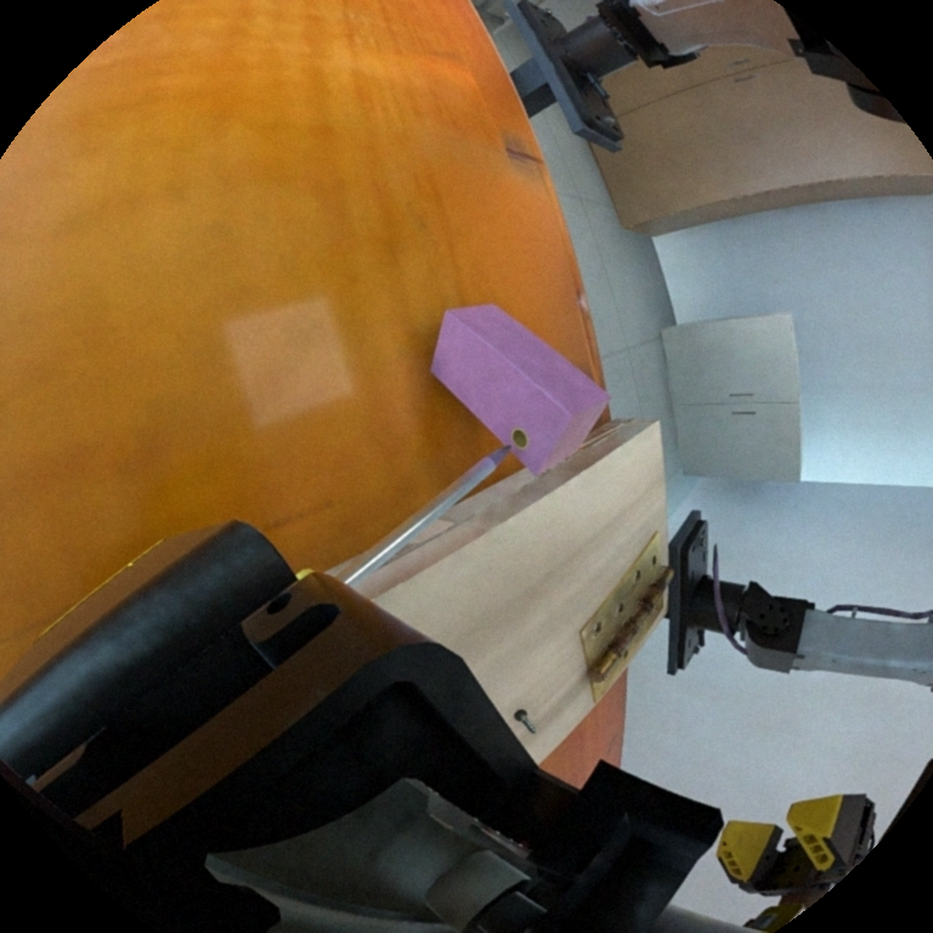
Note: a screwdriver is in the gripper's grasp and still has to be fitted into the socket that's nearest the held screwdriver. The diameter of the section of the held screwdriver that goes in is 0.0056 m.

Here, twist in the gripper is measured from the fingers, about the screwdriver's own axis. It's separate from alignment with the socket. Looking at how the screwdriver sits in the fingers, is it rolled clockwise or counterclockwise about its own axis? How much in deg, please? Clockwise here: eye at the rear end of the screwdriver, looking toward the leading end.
Unclear from this view: probably between 16 degrees counterclockwise and 44 degrees counterclockwise. A closer look or another angle would help.

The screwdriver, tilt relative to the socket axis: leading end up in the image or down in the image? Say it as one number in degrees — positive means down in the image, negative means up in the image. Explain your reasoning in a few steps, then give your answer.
Leading end at (510, 446)
50 mm back along its center line: (413, 526)
If it were straight, that would be at (396, 501)
The difference has a component of 29.7 px down in the image
At about 3.36 px/mm, that's 29.7 / 3.36 = 8.8 mm
Its rear end leans asin(8.8 / 50) = 10° that way, so its leading end points up in the image
Answer: -10

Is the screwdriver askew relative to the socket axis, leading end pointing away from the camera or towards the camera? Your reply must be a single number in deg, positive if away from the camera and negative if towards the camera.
2

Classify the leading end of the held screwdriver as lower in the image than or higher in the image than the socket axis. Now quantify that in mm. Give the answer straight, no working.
1.1 mm lower

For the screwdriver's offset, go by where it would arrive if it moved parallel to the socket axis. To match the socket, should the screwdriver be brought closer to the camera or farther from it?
Closer

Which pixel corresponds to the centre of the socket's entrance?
(519, 438)

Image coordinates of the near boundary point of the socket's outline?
(525, 435)

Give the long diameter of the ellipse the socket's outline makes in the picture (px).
19

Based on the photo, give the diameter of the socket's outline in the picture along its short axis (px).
13

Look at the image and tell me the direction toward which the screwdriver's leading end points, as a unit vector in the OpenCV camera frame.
[0.64, -0.50, 0.58]

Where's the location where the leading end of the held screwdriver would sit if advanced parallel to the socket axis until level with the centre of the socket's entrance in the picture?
(515, 444)
